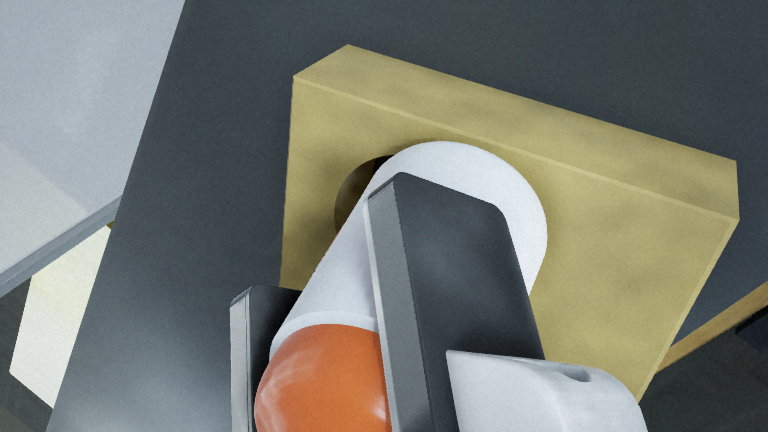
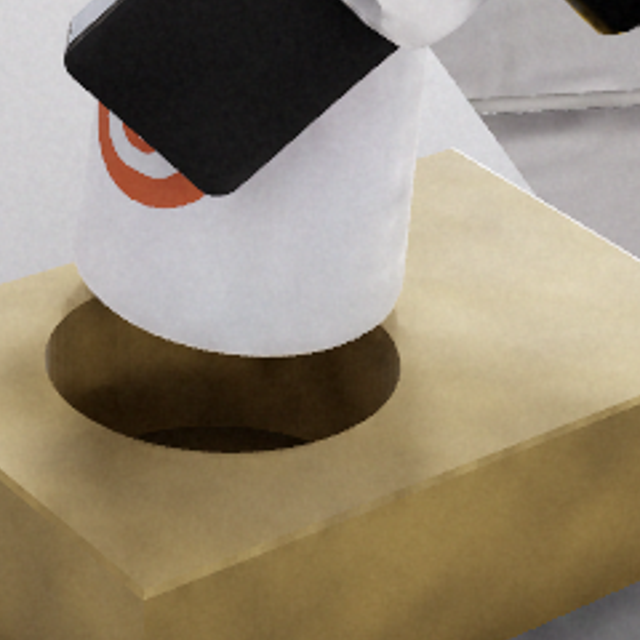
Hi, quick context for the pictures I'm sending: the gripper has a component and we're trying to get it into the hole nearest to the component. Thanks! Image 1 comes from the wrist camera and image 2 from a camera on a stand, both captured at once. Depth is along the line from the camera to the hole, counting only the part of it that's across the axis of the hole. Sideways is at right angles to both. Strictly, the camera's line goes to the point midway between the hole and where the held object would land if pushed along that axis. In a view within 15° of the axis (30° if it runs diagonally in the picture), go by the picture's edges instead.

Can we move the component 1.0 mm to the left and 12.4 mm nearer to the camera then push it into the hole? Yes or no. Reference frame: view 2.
No. Swing the component's rear end 5.0 degrees to the left, pivoting on its leading end. Then make that move, and slide it straight in.
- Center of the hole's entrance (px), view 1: (413, 236)
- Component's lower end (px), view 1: (456, 218)
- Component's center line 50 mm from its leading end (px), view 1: (354, 424)
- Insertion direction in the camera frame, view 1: [0.40, -0.47, 0.79]
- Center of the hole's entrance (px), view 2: (224, 357)
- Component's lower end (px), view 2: (236, 279)
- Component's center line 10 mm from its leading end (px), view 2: (247, 197)
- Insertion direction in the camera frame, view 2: [-0.10, 0.85, 0.52]
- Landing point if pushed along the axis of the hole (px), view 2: (235, 299)
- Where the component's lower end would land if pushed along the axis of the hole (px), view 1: (460, 213)
